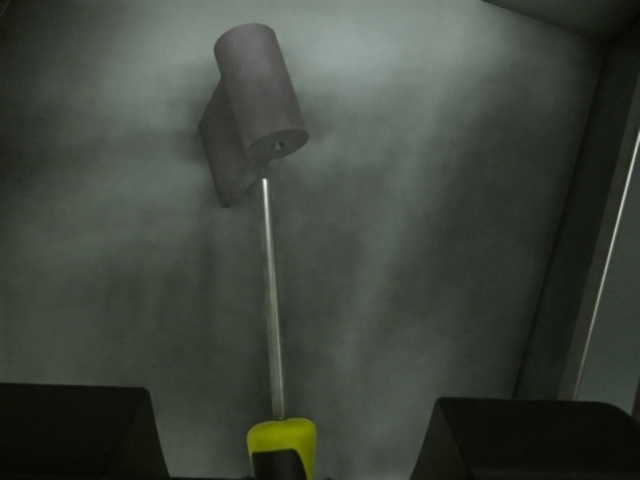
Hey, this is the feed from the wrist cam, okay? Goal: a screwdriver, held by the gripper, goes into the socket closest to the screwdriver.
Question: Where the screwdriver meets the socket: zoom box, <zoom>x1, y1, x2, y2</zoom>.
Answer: <zoom>200, 100, 360, 260</zoom>
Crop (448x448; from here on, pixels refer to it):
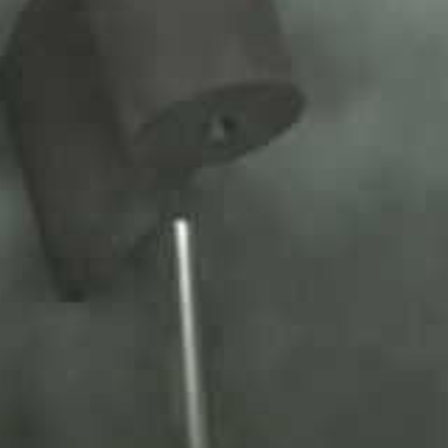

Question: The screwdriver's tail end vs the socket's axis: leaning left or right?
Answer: left

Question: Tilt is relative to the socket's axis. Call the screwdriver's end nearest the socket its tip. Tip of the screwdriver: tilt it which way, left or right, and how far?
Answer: 11.7° to the left

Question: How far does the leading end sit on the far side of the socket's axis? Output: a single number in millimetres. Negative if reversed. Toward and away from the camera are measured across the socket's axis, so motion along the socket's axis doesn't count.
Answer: 7

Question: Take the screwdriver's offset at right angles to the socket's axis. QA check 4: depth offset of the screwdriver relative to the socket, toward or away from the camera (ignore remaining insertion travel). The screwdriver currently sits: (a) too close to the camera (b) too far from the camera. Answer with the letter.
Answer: b
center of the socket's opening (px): (217, 128)
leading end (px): (179, 222)
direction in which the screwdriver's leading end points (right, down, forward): [-0.10, -0.96, 0.28]
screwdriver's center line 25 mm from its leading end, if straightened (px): (238, 413)
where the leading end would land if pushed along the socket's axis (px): (163, 170)
